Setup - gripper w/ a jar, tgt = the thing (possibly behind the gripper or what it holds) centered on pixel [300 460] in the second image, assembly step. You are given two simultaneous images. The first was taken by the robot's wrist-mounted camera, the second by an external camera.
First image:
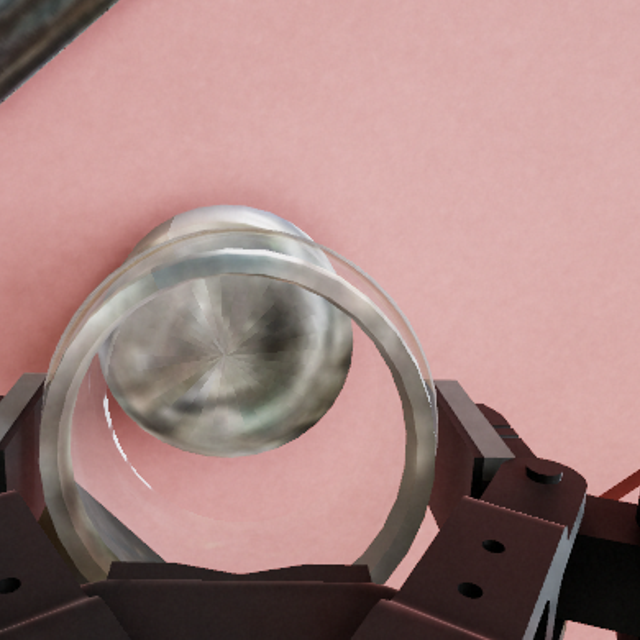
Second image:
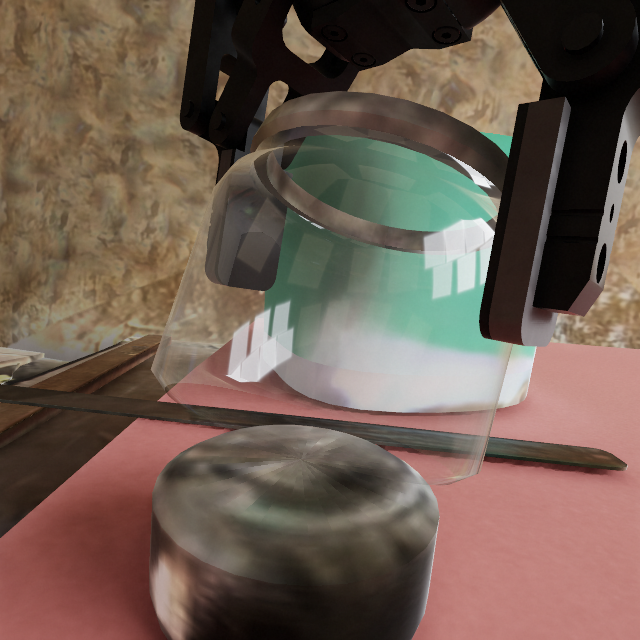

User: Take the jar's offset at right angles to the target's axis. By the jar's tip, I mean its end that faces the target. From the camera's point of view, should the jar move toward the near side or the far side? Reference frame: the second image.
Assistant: Toward the far side.
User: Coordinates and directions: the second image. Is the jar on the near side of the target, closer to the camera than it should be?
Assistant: Yes
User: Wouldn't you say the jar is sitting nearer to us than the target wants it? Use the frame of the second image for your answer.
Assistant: Yes
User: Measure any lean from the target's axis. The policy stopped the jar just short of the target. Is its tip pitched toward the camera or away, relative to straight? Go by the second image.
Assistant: Its tip is pitched toward the camera.
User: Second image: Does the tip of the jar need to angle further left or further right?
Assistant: Further right
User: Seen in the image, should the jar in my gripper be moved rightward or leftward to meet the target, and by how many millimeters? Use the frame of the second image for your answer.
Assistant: Leftward, 1 mm
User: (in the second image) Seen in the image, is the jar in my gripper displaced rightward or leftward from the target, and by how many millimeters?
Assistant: Rightward, 1 mm
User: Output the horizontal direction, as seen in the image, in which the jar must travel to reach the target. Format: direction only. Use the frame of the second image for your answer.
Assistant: left
